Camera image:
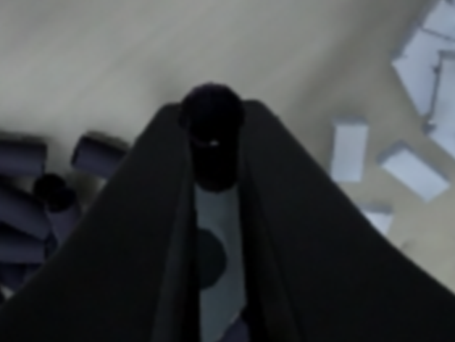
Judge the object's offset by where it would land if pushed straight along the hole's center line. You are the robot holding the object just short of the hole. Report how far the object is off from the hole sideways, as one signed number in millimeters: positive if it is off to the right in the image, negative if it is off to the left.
+2.9 mm
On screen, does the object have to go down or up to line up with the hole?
Down
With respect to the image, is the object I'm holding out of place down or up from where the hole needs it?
up
